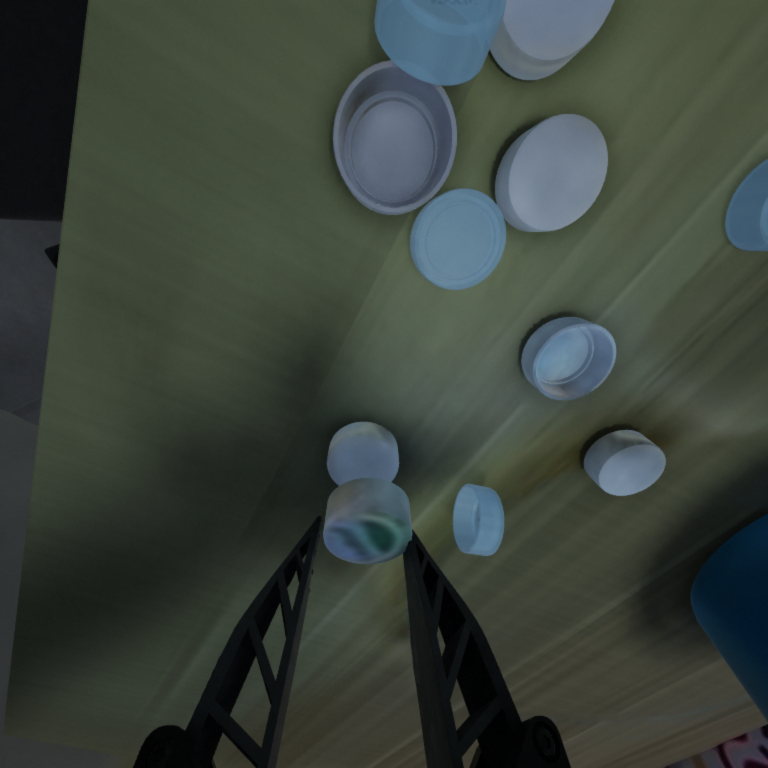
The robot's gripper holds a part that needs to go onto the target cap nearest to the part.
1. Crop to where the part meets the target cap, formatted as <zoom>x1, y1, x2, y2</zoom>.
<zoom>270, 390, 420, 540</zoom>
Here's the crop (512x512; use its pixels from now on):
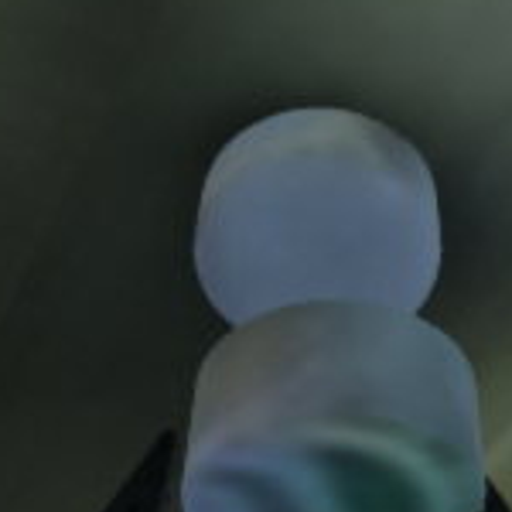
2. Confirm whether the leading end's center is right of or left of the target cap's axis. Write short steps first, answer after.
Leading end at [336, 395], target cap at [317, 262]
Gap along the axis ≈ 23.4 mm
Pushed straight on, it lands at [338, 263]
Its miss has a component of 21.2 px right
Scale that way ≈ 7.31 px/mm
Offset = 21.2 / 7.31 = 2.9 mm
Final answer: Right
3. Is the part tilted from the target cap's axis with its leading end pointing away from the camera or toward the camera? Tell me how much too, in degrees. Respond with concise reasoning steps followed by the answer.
If it were straight, the part would be seen about 46° from end-on
It's seen about 52° from end-on
Its back end leans 52 - 46 = 6° away from the camera, so its leading end points toward the camera
Final answer: Toward, 6 degrees
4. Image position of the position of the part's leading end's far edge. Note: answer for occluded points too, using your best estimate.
[332, 481]
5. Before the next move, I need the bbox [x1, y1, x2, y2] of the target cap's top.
[195, 159, 440, 355]
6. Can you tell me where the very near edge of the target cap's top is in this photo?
[320, 159]
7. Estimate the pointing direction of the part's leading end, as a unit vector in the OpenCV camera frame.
[-0.03, -0.51, 0.86]
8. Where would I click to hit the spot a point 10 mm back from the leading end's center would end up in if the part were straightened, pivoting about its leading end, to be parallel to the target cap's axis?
[335, 466]
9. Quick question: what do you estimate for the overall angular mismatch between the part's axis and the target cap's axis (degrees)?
6 degrees
